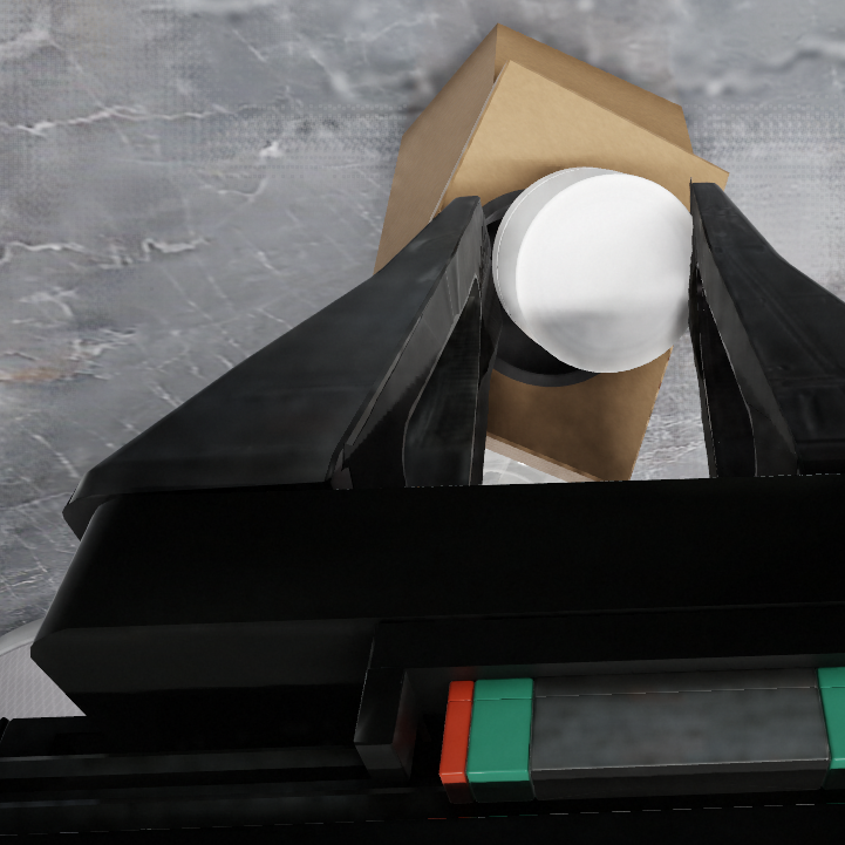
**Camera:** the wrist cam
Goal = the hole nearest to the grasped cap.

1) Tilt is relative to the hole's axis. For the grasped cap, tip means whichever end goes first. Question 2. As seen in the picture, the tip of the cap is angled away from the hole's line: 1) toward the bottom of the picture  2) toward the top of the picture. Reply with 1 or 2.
2
